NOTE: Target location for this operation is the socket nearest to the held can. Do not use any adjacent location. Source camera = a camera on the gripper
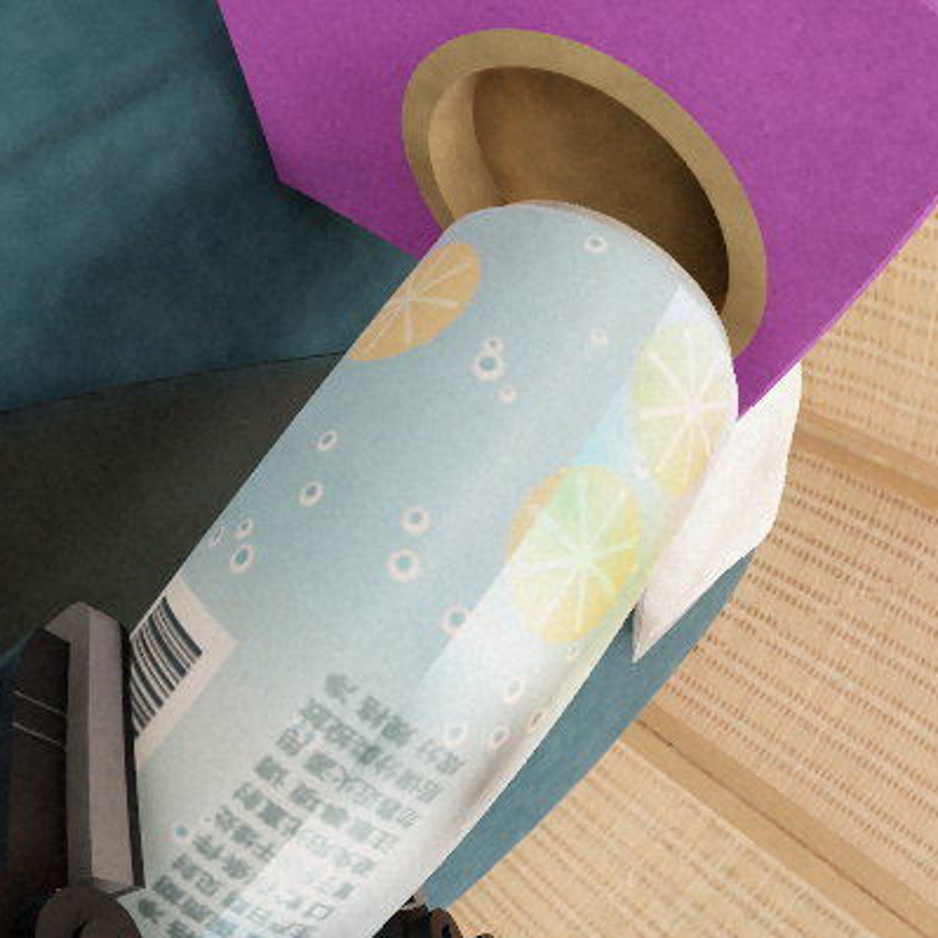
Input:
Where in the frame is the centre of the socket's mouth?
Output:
x=567, y=221
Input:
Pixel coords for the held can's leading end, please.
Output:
x=599, y=314
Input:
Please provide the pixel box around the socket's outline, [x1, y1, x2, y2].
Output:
[428, 66, 728, 352]
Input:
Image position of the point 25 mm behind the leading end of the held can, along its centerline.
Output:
x=522, y=427
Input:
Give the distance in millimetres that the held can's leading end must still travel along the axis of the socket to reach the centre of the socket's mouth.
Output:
11.6 mm
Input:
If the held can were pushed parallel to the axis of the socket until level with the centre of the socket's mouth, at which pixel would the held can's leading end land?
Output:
x=632, y=272
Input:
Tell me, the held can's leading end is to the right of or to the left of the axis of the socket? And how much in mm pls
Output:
14.3 mm right
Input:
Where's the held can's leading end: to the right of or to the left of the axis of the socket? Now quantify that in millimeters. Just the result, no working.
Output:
14.3 mm right
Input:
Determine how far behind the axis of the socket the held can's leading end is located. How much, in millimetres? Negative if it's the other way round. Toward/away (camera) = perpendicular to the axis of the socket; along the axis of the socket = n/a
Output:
-1.2
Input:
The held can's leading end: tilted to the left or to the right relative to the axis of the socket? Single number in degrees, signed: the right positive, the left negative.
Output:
-4
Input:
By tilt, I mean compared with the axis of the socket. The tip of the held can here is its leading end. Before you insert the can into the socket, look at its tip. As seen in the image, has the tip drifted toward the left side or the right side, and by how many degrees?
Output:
The left side, 4 degrees
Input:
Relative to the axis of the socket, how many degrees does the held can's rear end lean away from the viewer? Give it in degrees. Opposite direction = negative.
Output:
1
